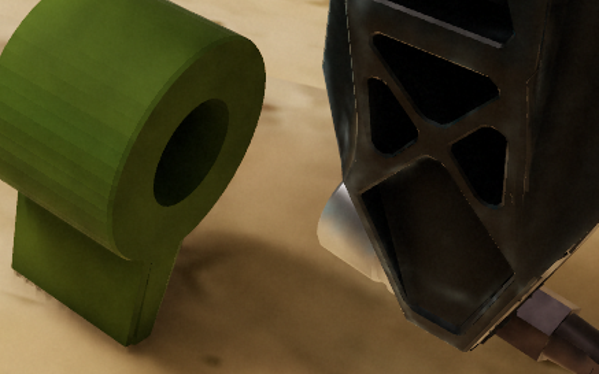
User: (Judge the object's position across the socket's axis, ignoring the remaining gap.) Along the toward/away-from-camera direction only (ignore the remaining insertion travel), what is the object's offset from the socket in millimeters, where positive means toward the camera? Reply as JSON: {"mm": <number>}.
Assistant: {"mm": 3.2}
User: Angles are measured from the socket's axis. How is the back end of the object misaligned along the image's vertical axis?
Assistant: Tilted down
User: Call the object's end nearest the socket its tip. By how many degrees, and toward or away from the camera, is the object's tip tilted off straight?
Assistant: 2 degrees, away from the camera.
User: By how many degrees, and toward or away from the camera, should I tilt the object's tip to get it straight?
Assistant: 2 degrees, toward the camera.
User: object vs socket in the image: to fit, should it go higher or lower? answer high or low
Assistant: low
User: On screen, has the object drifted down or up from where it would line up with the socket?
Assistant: Up
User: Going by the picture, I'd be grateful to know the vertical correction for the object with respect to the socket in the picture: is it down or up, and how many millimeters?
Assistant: Down, 3.9 mm
